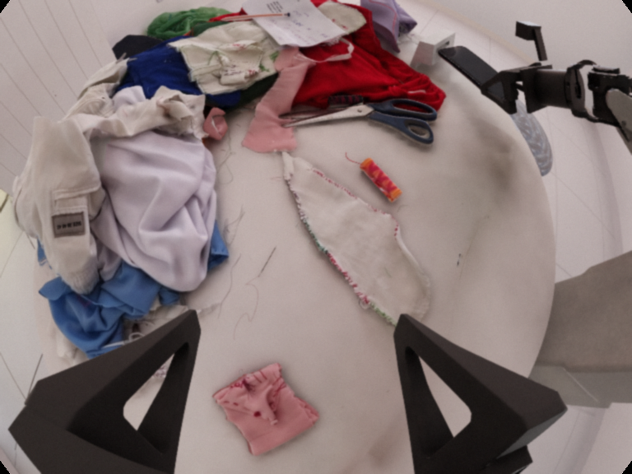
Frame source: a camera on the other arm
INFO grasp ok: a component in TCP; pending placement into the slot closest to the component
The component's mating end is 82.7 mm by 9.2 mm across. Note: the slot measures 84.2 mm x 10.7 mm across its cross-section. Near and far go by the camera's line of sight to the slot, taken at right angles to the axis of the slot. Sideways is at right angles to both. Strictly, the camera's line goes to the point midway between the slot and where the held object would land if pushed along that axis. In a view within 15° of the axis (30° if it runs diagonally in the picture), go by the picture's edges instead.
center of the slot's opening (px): [443, 46]
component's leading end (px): [449, 48]
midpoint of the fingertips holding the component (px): [495, 85]
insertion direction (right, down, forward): [-0.76, -0.51, 0.41]
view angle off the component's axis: 57°
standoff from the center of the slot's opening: 13 mm
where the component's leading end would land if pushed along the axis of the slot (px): [442, 46]

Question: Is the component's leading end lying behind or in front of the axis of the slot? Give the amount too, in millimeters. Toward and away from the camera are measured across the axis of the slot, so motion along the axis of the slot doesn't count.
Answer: Hard to tell from this view: somewhere between 17 mm in front and 14 mm behind. I'd look again from closer, or from another side.

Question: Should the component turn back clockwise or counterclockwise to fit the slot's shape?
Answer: clockwise

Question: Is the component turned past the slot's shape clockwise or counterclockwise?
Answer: counterclockwise

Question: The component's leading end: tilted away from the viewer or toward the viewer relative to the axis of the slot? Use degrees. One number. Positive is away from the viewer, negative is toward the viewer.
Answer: 20

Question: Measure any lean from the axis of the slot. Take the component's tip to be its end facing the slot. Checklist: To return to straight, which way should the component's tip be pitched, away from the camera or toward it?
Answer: The tip should be pitched 20° toward the camera.

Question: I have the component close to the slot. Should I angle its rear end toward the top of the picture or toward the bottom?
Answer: Top
